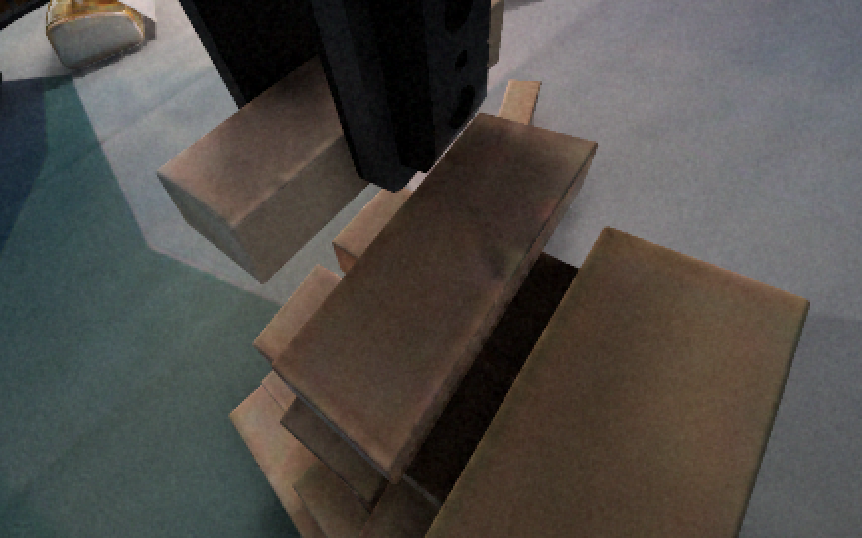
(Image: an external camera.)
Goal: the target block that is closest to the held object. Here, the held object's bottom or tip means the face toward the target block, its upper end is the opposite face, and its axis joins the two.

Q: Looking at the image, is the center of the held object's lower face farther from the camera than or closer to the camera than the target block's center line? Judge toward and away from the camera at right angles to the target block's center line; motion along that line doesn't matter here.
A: Farther

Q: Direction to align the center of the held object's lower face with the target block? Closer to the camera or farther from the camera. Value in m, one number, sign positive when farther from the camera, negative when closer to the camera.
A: -0.0224

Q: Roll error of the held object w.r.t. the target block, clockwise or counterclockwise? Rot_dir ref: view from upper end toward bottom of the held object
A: Clockwise

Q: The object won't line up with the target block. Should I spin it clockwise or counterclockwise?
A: Spin it 2° counterclockwise.

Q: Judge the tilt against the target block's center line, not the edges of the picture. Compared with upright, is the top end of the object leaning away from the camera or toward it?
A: away

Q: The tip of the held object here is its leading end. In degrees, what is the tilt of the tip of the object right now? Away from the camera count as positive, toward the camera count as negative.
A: -5°

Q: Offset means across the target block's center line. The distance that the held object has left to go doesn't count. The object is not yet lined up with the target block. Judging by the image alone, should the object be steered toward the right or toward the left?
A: Toward the right
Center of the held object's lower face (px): (352, 138)
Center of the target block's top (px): (445, 245)
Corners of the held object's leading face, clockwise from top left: (186, 224), (406, 46), (499, 62), (264, 287)
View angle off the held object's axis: 53°
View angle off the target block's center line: 33°
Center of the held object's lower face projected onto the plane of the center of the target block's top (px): (358, 170)
